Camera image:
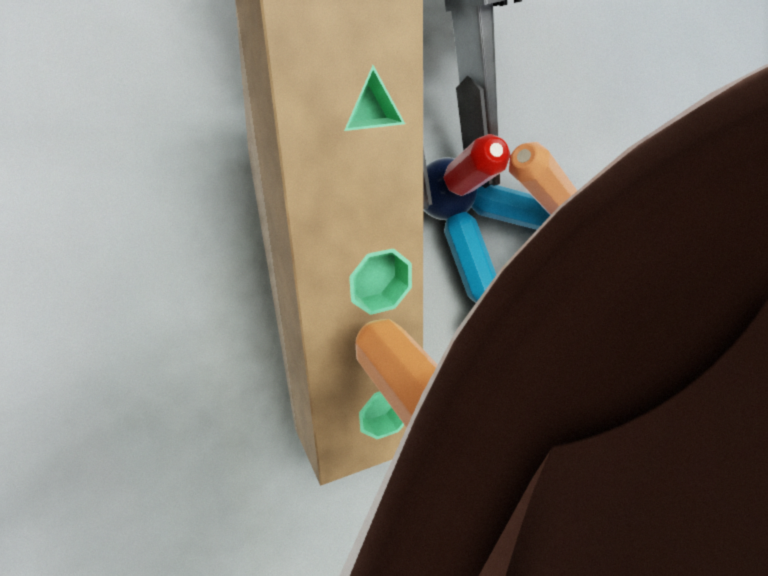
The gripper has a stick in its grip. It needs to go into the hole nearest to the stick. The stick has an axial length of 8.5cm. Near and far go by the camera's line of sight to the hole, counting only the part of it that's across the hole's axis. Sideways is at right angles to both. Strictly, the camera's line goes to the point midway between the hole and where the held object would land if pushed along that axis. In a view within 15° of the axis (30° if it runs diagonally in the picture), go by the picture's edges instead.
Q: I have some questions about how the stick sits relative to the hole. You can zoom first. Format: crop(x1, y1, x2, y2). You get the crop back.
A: crop(220, 180, 470, 430)
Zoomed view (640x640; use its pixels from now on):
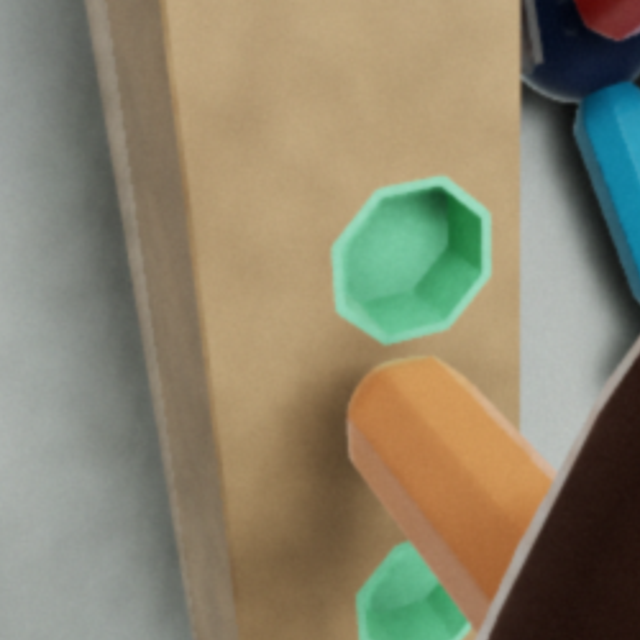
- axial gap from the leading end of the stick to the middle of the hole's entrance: 15.2 mm
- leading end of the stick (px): (390, 396)

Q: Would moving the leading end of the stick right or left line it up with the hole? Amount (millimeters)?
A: right, 15.0 mm

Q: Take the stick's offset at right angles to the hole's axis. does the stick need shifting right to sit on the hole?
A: yes
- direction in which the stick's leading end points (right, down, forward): [-0.42, -0.40, 0.82]
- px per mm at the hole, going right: 7.1
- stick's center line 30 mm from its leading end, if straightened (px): (494, 520)
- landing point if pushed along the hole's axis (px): (348, 346)
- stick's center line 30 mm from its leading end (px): (495, 521)
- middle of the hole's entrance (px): (414, 261)

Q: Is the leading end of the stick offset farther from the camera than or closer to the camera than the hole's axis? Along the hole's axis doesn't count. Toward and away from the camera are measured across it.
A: farther

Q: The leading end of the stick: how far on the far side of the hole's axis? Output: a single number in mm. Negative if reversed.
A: 2.8
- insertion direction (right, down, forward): [-0.41, -0.39, 0.82]

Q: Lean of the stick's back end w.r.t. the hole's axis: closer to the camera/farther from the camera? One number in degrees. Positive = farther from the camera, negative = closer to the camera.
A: 0.4
